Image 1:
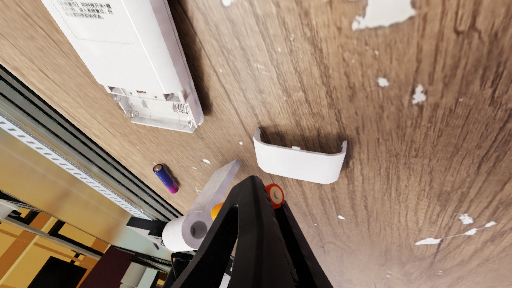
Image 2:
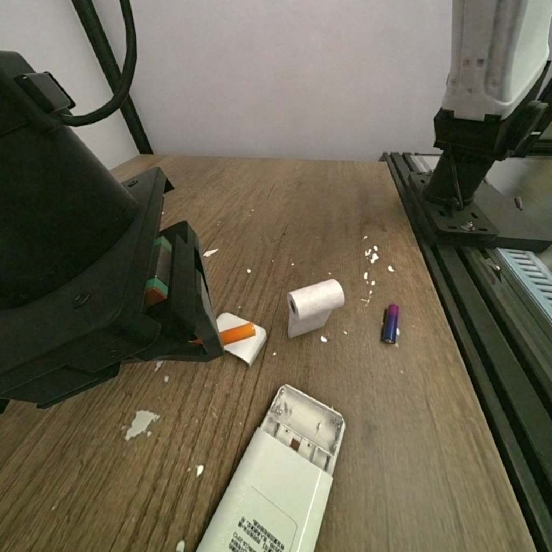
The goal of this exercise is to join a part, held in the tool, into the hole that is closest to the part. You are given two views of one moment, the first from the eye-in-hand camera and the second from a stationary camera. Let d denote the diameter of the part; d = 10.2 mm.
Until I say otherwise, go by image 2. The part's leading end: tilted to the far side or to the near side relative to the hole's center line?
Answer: near side
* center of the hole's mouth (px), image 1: (199, 229)
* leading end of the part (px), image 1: (218, 214)
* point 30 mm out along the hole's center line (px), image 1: (221, 224)
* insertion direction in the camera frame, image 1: [-0.58, 0.35, 0.74]
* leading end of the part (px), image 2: (254, 328)
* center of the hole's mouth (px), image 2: (292, 307)
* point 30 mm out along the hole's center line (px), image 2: (255, 319)
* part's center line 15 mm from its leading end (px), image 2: (234, 334)
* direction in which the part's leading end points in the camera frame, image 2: [0.95, -0.28, 0.10]
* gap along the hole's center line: 32.4 mm
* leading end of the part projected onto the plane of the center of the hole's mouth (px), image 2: (295, 314)
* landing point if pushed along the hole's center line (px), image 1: (194, 221)
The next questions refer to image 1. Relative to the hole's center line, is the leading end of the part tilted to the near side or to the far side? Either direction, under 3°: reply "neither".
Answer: near side
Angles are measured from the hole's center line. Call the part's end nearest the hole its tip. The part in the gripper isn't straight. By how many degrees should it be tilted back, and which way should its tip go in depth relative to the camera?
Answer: 6°, tip away from the camera
